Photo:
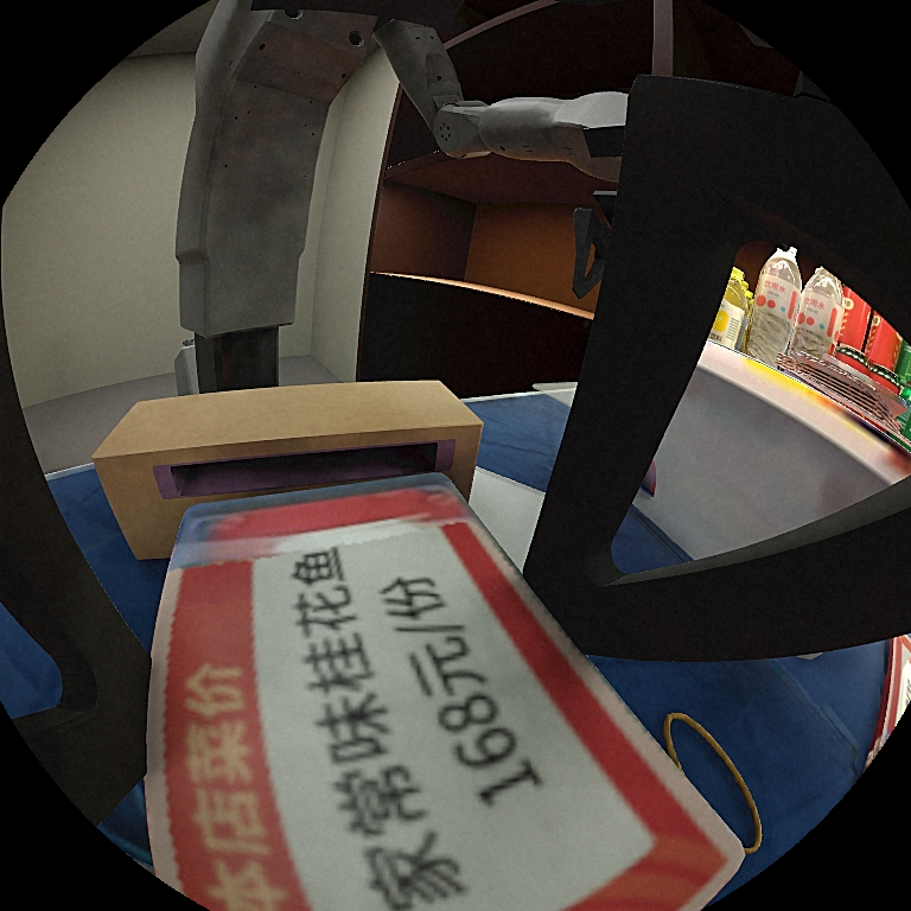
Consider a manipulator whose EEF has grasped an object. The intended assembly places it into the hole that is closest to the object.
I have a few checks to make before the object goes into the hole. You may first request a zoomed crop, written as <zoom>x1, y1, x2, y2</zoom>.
<zoom>20, 361, 570, 911</zoom>
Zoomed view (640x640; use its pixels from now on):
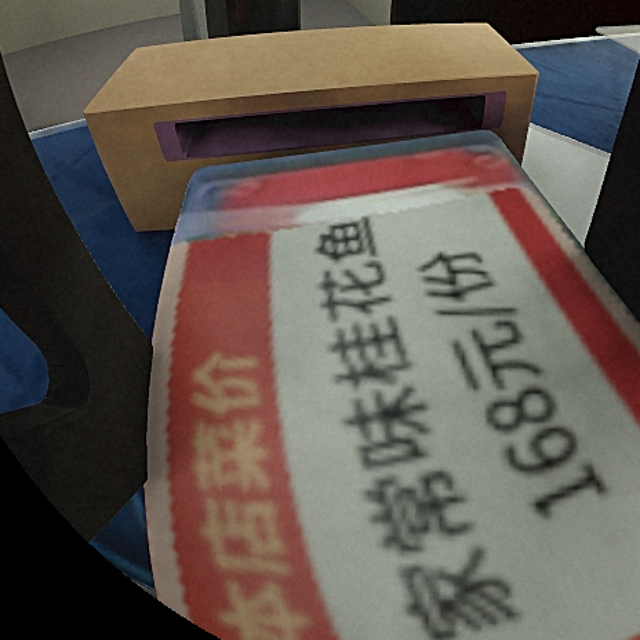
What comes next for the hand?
Swing the object's back end 3° away from the camera, pivoting on its leading end. Move the object 2 mm left and 2 mm towards the camera. Then guide it straight in.
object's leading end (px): [344, 154]
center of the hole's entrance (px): [330, 126]
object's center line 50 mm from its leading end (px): [405, 416]
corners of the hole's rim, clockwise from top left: [173, 123], [486, 95], [482, 127], [184, 157]
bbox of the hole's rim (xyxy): [173, 95, 486, 157]
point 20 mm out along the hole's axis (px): [336, 193]
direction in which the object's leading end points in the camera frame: [-0.40, -0.46, 0.79]
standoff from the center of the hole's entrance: 7 mm
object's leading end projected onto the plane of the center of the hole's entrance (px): [341, 134]
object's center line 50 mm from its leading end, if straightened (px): [403, 423]
